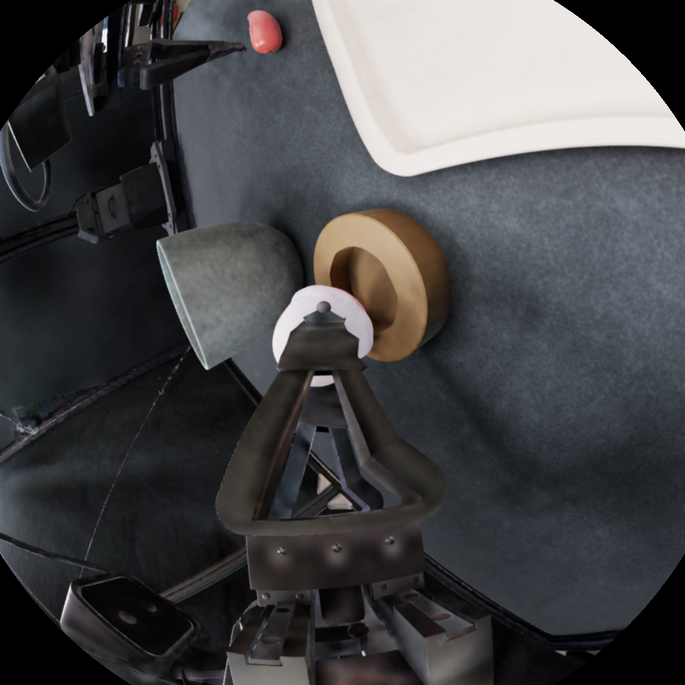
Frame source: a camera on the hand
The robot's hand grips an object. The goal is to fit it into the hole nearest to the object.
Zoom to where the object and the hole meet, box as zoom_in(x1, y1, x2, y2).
zoom_in(260, 190, 460, 390)
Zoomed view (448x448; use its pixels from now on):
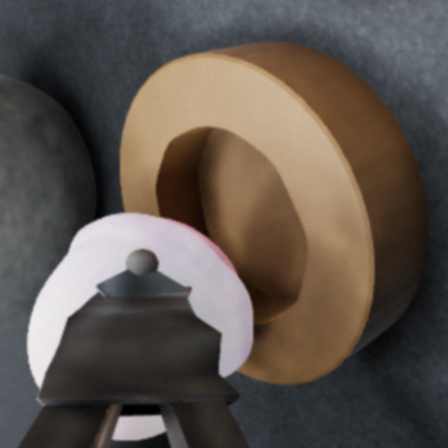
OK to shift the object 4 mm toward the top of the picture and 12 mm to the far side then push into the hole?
Not yet. That move goes the wrong way. Tilt the object's tail end 21.7° toward the top of the picture and 7.0° to the far side, pivoting on its leading end. Shift the object 4 mm toward the top of the picture and 12 mm to the near side. Then slide it straight in.
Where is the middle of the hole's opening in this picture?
(223, 229)
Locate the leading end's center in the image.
(179, 271)
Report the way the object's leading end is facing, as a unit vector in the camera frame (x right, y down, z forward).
[0.47, -0.71, 0.53]
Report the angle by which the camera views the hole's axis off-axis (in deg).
51.1°
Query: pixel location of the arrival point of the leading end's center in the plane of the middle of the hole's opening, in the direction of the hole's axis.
(204, 258)
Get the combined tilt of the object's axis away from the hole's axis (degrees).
22.8°
